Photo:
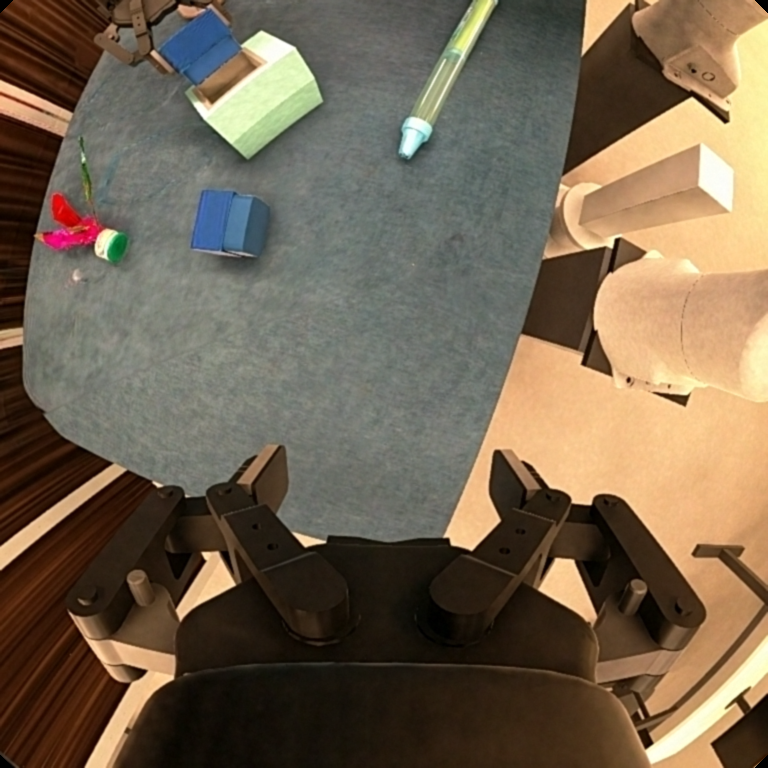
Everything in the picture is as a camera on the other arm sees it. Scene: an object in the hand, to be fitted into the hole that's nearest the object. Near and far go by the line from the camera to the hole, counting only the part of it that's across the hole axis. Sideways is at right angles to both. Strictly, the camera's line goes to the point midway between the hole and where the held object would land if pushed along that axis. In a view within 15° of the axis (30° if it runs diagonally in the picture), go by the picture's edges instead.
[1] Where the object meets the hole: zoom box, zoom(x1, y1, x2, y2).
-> zoom(160, 20, 290, 150)
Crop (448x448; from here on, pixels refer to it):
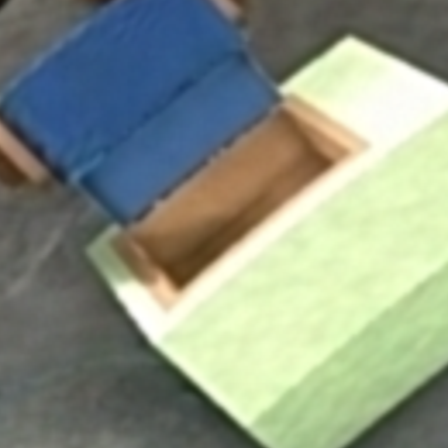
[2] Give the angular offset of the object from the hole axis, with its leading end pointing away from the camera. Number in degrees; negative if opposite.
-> -21
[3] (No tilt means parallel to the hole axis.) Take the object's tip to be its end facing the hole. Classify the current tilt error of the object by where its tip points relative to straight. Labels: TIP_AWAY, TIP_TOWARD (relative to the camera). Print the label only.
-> TIP_TOWARD
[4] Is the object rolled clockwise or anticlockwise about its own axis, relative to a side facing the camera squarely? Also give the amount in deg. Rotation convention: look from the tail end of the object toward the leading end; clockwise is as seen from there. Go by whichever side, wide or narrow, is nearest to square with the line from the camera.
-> Anticlockwise, 3°
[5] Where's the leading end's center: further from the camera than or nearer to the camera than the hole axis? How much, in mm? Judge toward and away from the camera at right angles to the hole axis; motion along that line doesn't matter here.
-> Unclear from this view: somewhere between 2.0 mm nearer and 10.0 mm further. I'd look again from closer, or from another side.
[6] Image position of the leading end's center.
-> (198, 163)
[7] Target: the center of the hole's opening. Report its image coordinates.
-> (230, 193)
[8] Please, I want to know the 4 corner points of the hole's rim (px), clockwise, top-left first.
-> (123, 234), (281, 105), (352, 152), (175, 296)
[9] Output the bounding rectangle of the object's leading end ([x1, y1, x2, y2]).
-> [121, 97, 290, 231]
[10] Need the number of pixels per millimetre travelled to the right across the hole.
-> 3.3
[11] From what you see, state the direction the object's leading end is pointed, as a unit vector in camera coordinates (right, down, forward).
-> [0.44, 0.36, 0.82]
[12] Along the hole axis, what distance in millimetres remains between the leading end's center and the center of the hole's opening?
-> 14.9 mm
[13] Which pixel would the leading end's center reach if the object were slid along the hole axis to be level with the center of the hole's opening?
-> (225, 192)
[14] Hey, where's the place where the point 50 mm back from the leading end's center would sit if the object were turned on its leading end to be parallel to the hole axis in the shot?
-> (103, 62)
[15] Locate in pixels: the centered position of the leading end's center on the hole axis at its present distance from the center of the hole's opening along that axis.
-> (203, 164)
